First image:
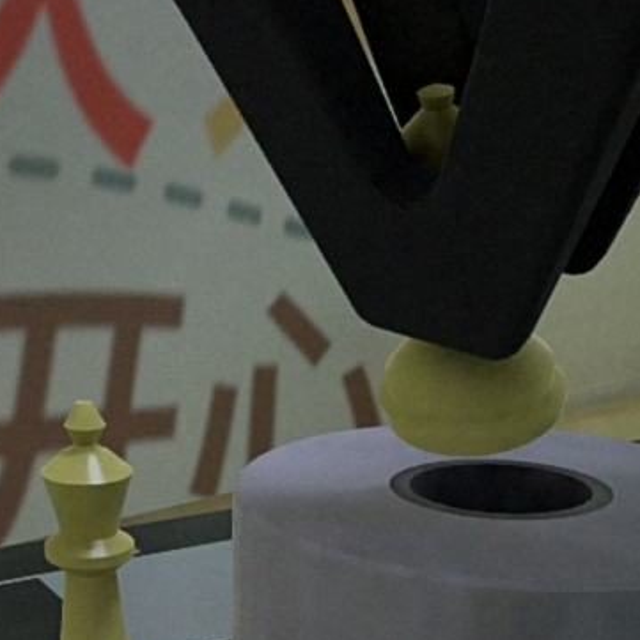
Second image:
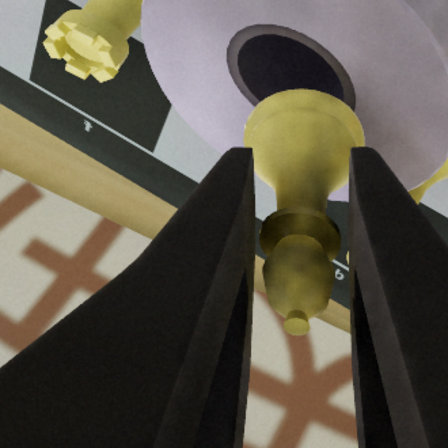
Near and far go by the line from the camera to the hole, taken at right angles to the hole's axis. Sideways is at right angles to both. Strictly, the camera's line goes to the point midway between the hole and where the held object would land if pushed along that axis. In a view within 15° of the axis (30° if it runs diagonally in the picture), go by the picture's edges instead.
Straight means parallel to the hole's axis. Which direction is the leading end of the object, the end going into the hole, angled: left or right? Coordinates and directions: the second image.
left
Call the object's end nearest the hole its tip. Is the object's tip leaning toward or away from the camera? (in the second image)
It's leaning away from the camera.
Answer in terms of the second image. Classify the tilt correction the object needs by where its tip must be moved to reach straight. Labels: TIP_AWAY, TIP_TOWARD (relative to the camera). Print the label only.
TIP_TOWARD
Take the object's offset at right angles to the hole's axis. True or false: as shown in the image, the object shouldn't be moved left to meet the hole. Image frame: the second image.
False
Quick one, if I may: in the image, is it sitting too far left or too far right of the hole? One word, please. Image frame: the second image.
right
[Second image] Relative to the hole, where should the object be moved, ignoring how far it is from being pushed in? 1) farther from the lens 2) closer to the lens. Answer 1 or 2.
1
